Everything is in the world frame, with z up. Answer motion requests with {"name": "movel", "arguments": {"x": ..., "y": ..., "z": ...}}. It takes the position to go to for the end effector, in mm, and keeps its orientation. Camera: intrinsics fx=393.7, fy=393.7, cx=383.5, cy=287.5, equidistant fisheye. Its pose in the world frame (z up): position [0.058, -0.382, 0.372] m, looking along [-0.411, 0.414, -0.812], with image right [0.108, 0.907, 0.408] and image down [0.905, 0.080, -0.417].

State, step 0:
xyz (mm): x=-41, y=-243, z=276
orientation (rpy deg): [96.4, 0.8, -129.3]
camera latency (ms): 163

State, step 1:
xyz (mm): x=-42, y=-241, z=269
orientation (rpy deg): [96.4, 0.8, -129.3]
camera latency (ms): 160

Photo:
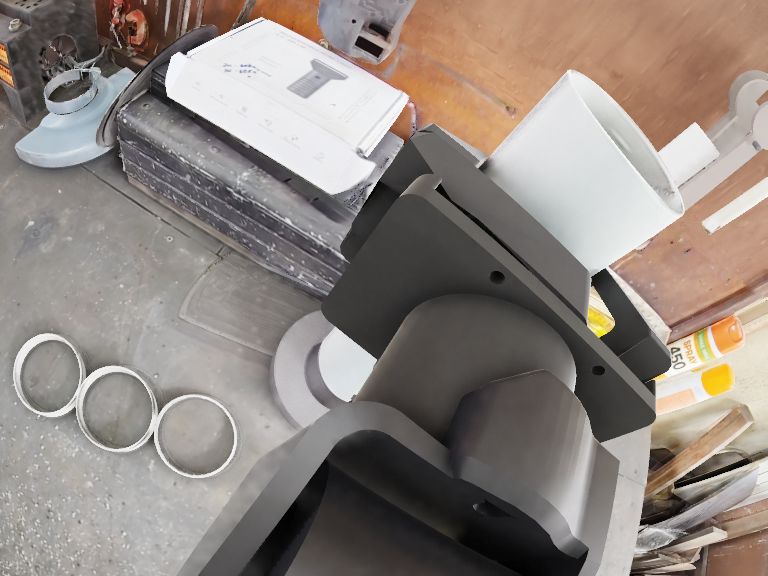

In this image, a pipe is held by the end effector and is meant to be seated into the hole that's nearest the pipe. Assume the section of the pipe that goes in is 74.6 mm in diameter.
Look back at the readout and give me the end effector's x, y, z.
x=-42, y=-241, z=269
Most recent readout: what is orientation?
[96.4, 0.8, -129.3]
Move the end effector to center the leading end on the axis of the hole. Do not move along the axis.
{"name": "movel", "arguments": {"x": -36, "y": -251, "z": 269}}
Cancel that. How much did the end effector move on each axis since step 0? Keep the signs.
x=-1, y=2, z=-7
